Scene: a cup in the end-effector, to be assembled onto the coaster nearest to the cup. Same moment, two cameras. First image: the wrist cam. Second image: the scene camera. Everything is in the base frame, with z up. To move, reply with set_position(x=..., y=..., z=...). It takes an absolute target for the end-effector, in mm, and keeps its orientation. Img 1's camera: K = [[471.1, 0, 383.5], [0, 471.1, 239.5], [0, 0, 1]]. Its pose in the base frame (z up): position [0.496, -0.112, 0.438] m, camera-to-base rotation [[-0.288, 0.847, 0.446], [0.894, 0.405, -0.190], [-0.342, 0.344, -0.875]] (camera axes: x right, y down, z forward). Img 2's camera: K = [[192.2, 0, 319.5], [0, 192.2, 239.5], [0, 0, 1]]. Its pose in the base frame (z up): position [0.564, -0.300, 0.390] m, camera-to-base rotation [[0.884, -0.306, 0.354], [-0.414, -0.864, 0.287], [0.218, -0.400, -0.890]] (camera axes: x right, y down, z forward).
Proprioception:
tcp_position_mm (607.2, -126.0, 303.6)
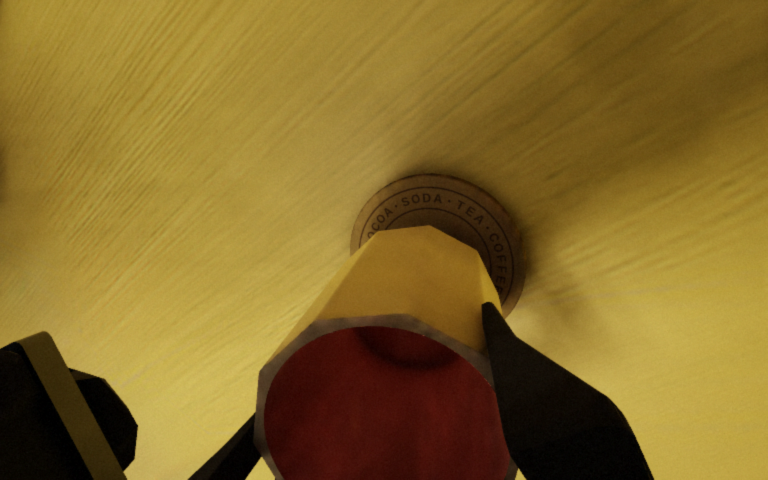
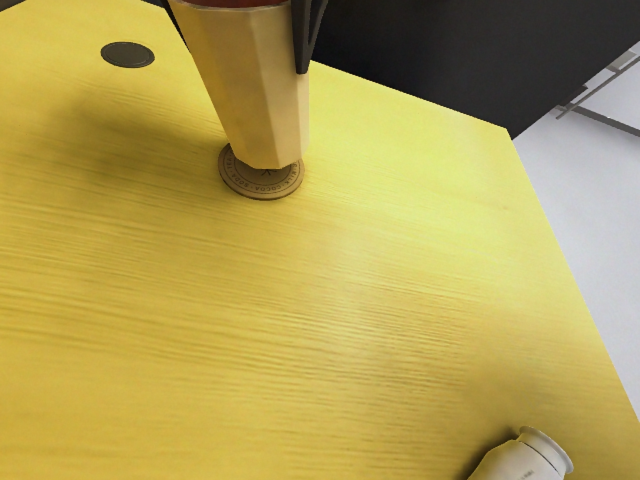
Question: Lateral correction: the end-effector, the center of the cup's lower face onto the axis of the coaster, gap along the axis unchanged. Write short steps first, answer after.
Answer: Now at (607.2, -126.0, 303.6)
Move by (-10.8, -1.4, 0.0)
x: 607.2 - 10.8 = 596.4
y: -126.0 - 1.4 = -127.4
z: 303.6 + 0.0 = 303.6
Answer: set_position(x=596.4, y=-127.4, z=303.6)
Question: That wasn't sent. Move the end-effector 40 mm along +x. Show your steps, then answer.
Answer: Now at (607.2, -126.0, 303.6)
Move by (40.0, 0.0, 0.0)
x: 607.2 + 40.0 = 647.2
y: -126.0 + 0.0 = -126.0
z: 303.6 + 0.0 = 303.6
Answer: set_position(x=647.2, y=-126.0, z=303.6)
